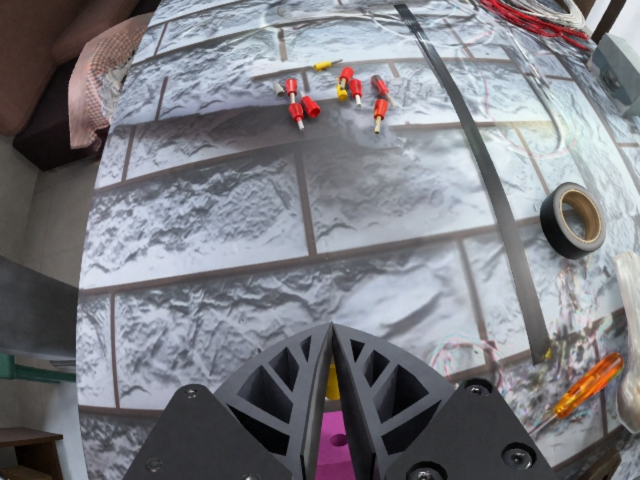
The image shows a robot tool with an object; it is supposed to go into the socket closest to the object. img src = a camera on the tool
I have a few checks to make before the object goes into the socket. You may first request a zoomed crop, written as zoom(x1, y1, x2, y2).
zoom(260, 290, 450, 480)
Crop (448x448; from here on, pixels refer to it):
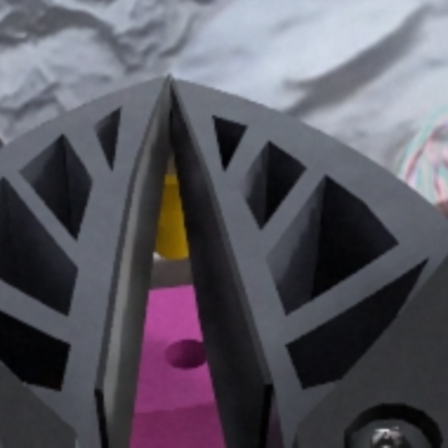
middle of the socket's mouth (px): [187, 354]
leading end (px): [175, 245]
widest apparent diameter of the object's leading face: 47 px
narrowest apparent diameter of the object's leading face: 29 px
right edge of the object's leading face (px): [199, 244]
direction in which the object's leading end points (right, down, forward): [0.07, 0.98, 0.21]
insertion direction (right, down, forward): [0.08, 0.99, 0.15]
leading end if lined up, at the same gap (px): [177, 230]
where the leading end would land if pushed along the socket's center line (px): [185, 370]
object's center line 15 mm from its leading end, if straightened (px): [169, 172]

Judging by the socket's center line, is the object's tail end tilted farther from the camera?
no

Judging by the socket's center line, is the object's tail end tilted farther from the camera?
no

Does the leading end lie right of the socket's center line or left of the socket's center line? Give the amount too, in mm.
1 mm left

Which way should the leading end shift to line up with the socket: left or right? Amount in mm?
1 mm right

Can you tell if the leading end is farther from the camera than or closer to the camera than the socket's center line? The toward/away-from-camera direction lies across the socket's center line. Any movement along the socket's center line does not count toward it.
closer
